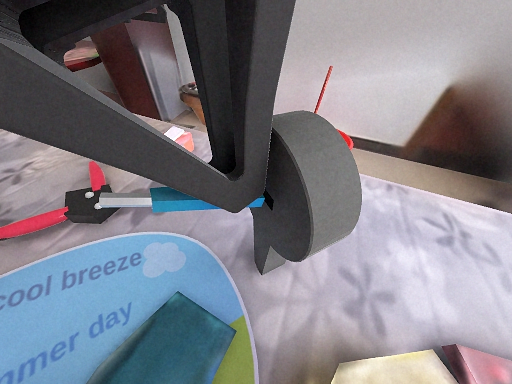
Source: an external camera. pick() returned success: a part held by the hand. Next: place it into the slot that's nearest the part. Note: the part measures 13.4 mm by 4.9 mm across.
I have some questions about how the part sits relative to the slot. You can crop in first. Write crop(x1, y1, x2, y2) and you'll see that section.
crop(120, 100, 290, 270)
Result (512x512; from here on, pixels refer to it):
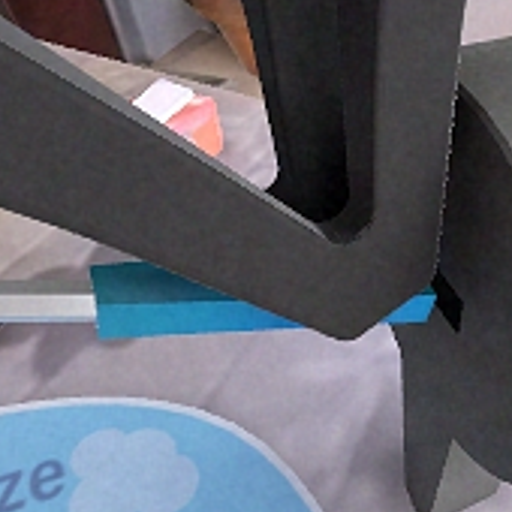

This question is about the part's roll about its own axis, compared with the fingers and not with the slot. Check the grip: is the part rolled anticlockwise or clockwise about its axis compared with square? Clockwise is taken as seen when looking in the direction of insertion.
Clockwise

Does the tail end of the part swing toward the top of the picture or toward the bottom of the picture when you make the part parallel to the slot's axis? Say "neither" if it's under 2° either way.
Down

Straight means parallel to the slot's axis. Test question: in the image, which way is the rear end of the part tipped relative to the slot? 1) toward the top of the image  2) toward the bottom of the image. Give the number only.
1

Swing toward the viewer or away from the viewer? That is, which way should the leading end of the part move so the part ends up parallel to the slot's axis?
Toward

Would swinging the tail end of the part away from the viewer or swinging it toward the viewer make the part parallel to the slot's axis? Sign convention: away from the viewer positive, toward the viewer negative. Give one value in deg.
12
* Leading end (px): [410, 276]
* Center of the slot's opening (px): [433, 282]
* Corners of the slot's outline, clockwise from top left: [410, 231], [463, 302], [458, 337], [408, 265]
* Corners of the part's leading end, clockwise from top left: [396, 235], [437, 295], [426, 321], [388, 260]
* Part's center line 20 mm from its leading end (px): [273, 286]
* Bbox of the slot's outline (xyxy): [408, 231, 463, 337]
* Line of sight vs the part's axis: 60°
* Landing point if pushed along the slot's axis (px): [431, 270]
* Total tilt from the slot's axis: 17°
